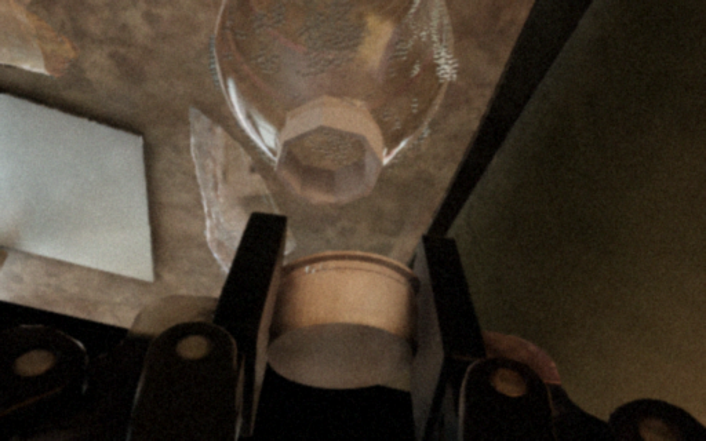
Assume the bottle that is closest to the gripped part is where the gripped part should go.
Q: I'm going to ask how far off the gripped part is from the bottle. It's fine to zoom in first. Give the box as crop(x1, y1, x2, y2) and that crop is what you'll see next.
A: crop(160, 50, 550, 440)
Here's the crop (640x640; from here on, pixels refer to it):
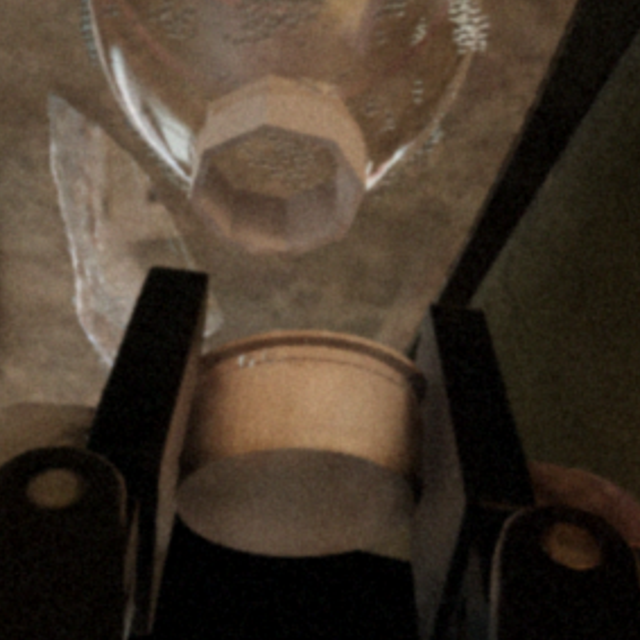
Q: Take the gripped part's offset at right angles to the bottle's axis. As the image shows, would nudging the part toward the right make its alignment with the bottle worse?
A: Yes
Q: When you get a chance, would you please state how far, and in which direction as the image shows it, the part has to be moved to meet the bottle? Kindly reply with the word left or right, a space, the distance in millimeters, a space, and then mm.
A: left 4.0 mm
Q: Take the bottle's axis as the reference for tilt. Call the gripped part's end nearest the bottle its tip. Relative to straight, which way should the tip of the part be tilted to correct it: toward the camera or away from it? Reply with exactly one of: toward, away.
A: away
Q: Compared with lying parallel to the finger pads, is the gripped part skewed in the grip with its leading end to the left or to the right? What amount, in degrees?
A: Left, 4 degrees
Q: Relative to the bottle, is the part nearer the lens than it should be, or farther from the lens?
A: Farther
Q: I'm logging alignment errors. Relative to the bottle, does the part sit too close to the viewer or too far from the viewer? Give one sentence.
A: It sits too far from the viewer.
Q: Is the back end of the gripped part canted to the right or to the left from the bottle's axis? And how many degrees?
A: 0 degrees
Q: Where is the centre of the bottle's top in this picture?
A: [276, 195]
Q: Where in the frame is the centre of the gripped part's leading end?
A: [303, 401]
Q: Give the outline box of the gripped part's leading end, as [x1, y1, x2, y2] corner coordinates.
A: [175, 327, 429, 462]
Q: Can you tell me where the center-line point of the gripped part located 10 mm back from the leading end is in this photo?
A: [302, 476]
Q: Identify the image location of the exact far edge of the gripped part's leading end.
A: [300, 463]
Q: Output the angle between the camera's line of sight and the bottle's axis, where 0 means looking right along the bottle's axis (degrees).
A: 42 degrees
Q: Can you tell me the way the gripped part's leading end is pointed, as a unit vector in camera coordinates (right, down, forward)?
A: [0.00, -0.78, 0.63]
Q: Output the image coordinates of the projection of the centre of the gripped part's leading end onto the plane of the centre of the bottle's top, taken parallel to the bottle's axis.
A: [304, 216]
